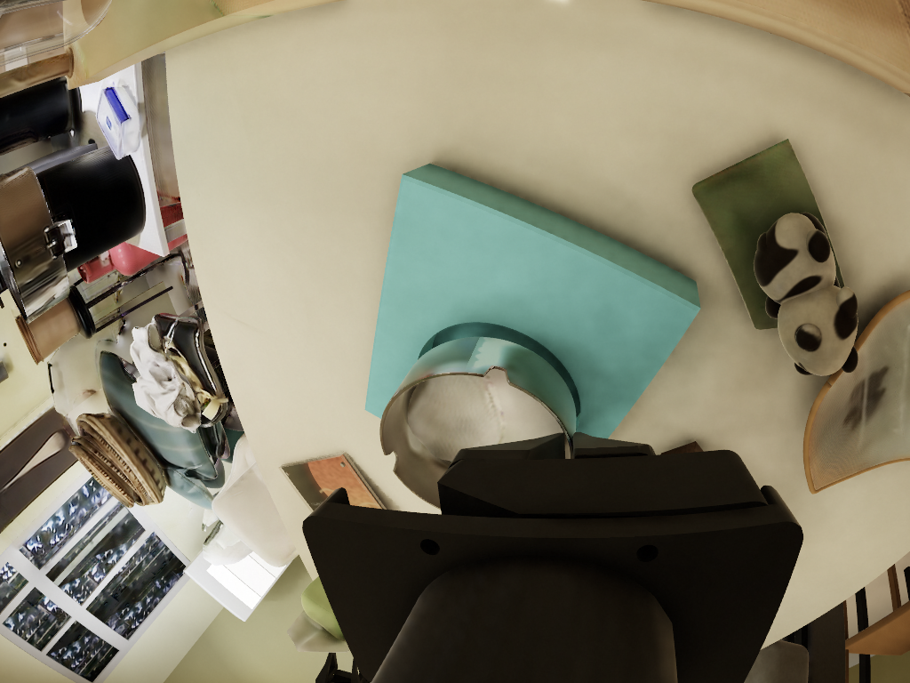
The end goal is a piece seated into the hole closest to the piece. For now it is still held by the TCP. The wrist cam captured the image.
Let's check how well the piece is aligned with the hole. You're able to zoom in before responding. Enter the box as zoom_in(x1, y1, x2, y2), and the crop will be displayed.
zoom_in(360, 240, 630, 510)
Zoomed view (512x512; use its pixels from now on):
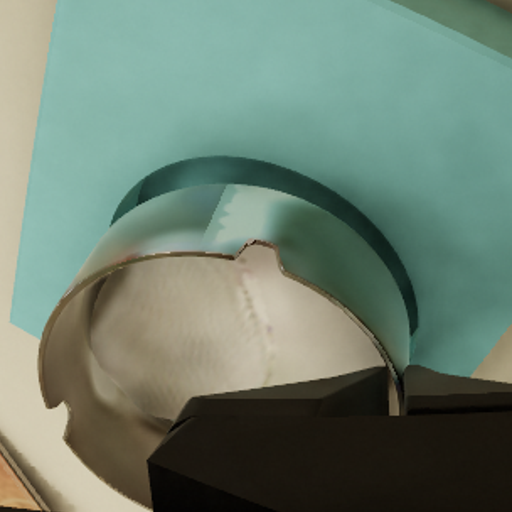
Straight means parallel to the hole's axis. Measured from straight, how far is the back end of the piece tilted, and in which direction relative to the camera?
10°, toward the camera
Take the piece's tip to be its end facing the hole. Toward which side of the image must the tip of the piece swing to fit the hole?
Right
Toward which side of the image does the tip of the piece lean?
Left
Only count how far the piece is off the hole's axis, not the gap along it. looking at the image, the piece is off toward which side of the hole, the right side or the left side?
the right side
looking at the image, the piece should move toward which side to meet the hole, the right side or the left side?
the left side
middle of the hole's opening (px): (254, 302)
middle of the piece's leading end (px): (241, 330)
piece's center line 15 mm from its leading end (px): (228, 369)
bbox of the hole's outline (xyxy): [107, 156, 417, 418]
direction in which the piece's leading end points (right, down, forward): [0.25, -0.45, 0.86]
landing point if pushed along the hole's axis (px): (255, 304)
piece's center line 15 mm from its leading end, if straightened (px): (218, 372)
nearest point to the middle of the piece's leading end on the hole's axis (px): (239, 328)
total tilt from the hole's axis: 12°
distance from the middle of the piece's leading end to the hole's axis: 0.0008 m
